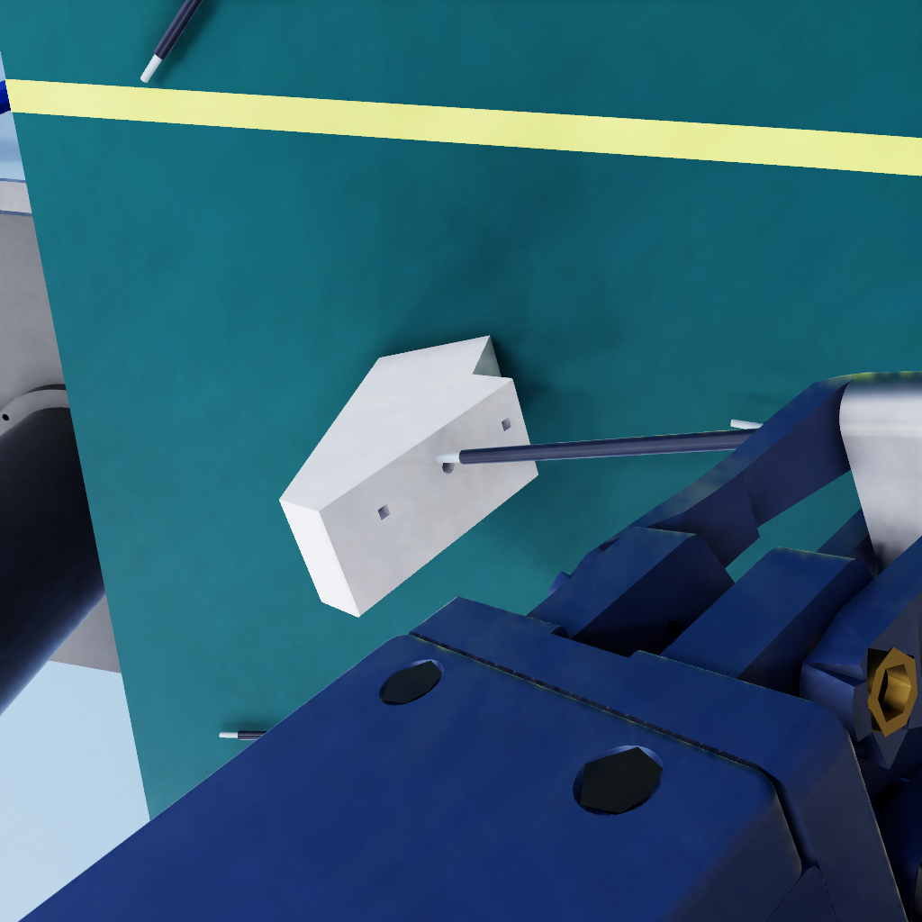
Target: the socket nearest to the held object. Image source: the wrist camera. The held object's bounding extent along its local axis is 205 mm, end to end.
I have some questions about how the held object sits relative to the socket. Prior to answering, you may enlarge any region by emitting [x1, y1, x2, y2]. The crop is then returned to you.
[390, 400, 510, 520]
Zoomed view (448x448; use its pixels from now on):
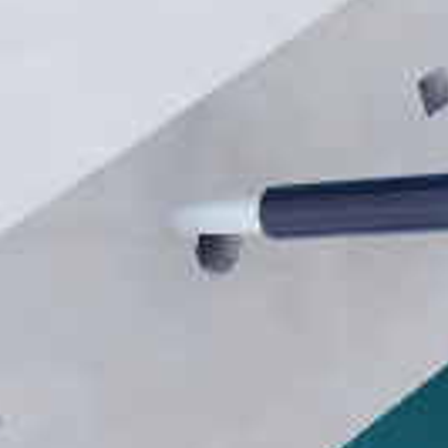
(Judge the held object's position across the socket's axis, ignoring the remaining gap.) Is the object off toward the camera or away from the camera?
toward the camera
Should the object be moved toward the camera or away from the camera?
away from the camera
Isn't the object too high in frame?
Yes
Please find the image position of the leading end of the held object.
(183, 219)
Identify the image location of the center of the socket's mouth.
(219, 245)
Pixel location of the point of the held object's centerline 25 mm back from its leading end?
(430, 203)
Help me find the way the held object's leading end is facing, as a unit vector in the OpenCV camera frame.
[-0.70, 0.04, 0.72]
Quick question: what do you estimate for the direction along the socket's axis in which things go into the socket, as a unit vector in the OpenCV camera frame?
[-0.69, -0.14, 0.71]
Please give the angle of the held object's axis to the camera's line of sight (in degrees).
43°
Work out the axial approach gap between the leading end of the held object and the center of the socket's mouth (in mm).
3 mm
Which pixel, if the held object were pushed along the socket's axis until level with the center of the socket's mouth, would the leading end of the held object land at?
(160, 214)
